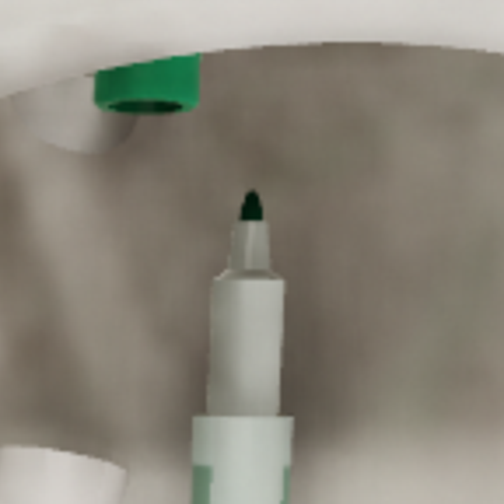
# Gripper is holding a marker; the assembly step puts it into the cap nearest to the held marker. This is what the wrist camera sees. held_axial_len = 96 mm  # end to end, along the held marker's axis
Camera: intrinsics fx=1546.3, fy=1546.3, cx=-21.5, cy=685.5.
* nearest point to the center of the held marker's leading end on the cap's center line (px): (141, 187)
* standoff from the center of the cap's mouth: 0.0074 m
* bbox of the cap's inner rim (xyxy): [108, 100, 183, 112]
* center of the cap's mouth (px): (145, 106)
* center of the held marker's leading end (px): (252, 190)
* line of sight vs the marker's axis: 85°
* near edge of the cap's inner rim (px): (144, 100)
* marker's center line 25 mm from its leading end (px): (241, 450)
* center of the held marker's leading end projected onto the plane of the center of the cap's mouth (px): (257, 109)
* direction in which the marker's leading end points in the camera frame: [0.01, -0.98, -0.21]
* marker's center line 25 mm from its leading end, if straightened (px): (236, 450)
